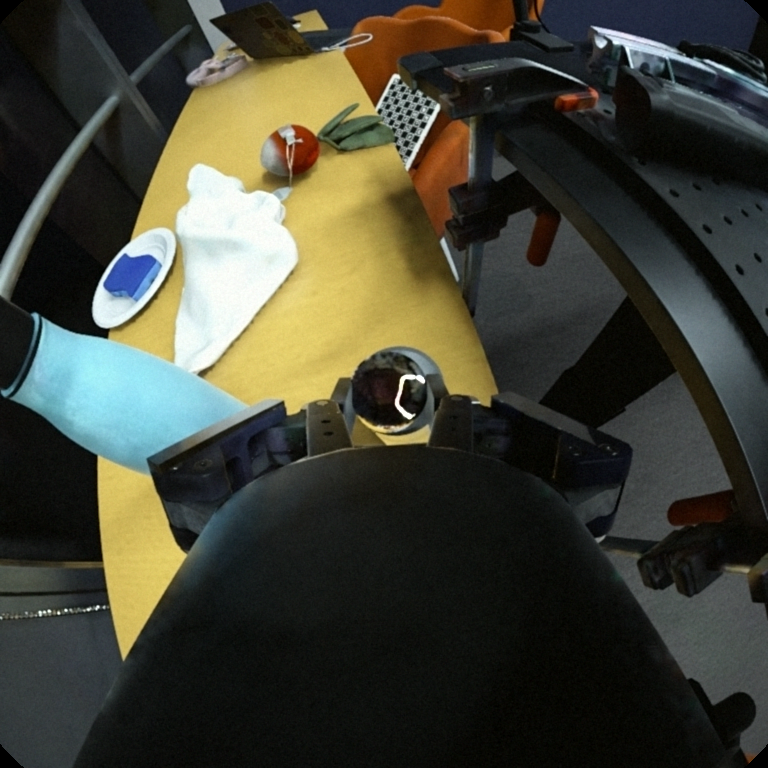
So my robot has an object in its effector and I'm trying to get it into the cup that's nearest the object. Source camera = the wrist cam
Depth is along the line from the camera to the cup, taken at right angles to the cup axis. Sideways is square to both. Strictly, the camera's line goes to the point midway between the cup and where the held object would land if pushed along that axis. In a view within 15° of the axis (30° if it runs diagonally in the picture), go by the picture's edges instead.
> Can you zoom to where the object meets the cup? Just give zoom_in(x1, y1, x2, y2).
zoom_in(290, 340, 480, 530)
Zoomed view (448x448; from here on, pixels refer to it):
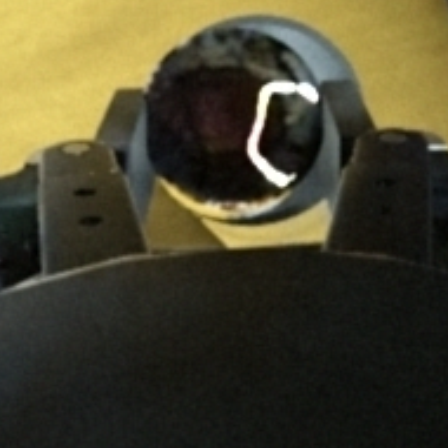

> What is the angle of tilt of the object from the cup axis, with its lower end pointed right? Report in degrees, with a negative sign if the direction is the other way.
-6

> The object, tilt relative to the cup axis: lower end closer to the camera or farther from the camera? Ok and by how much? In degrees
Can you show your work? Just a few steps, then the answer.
Lower end at [229, 137]
30 mm back along its center line: [234, 117]
If it were straight, that would be at [205, 92]
The difference has a component of 33.3 px closer to the camera
At about 4.67 px/mm, that's 33.3 / 4.67 = 7.1 mm
Its tail end leans asin(7.1 / 30) = 14° that way, so its lower end points farther from the camera
Final answer: 14° farther

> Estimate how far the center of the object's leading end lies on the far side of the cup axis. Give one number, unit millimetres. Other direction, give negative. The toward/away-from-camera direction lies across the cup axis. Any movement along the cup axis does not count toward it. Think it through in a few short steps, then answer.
Lower end at [229, 137], cup at [252, 117]
Gap along the axis ≈ 19.3 mm
Pushed straight in, it lands at [241, 160]
Its miss has a component of 34.8 px closer to the camera
Scale that way ≈ 3.7 px/mm
Offset = 34.8 / 3.7 = 9.4 mm
Final answer: -9.4

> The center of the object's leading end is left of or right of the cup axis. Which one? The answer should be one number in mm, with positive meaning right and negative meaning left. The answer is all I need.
-7.2

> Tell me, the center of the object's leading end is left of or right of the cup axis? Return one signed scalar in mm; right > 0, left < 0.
-7.2
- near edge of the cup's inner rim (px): [295, 205]
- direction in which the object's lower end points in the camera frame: [-0.02, 0.17, 0.99]
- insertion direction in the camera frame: [0.17, 0.34, 0.93]
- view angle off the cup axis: 21°
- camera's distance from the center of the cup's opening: 22.0 cm
